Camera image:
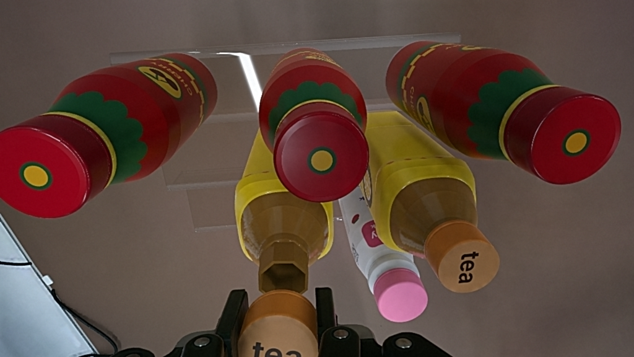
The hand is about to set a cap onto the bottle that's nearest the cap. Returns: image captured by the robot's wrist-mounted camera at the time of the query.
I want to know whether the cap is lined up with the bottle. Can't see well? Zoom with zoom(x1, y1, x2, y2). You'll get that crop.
zoom(210, 207, 360, 357)
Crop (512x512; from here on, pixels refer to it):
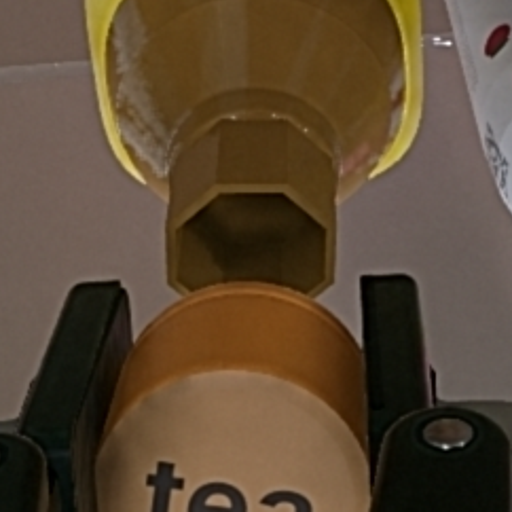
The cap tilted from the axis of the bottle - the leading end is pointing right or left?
Right
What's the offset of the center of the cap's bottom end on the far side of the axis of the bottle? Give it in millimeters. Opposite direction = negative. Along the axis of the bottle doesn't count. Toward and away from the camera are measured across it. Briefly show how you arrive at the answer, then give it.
Leading end at (247, 397), bottle at (251, 255)
Gap along the axis ≈ 26.9 mm
Pushed straight on, it lands at (252, 256)
Its miss has a component of 1.2 px farther from the camera
Scale that way ≈ 5.76 px/mm
Offset = 1.2 / 5.76 = 0.2 mm
Answer: +0.2
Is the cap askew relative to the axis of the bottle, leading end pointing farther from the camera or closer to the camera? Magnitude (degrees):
14° farther
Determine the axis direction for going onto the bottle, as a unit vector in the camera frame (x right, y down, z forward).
[-0.06, -0.38, 0.92]
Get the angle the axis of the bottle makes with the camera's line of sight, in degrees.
38
